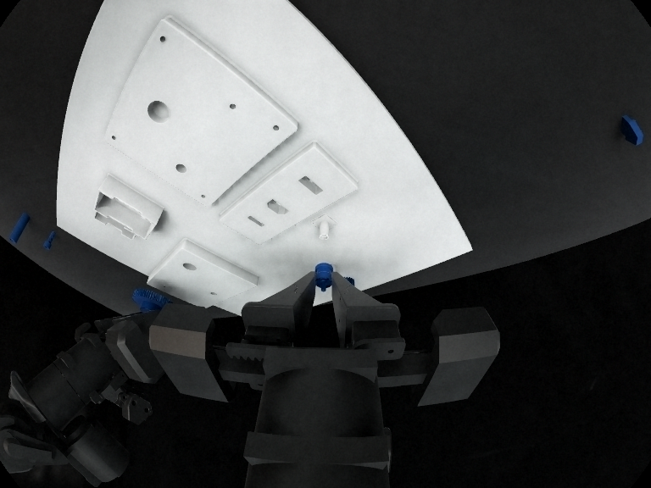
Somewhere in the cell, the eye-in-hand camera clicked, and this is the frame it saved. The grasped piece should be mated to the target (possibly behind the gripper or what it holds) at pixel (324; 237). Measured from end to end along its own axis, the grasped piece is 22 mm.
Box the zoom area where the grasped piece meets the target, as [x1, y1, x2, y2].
[280, 190, 390, 300]
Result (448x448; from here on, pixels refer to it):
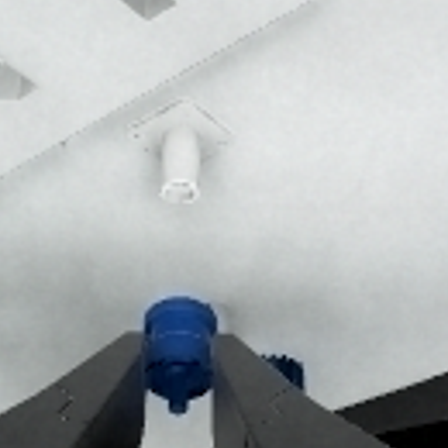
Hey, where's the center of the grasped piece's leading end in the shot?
(180, 321)
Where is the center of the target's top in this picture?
(180, 193)
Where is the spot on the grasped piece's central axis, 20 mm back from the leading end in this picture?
(178, 401)
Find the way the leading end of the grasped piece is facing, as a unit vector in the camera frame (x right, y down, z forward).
[0.02, -0.67, 0.74]
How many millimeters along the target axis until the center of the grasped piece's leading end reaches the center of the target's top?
30.9 mm
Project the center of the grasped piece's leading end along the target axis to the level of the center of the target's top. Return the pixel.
(183, 193)
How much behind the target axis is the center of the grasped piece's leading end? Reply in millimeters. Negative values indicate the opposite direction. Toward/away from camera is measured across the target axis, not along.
0.1
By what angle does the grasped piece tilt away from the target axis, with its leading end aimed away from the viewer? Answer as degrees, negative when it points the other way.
13
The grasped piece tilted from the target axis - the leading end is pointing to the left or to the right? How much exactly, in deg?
right, 1°
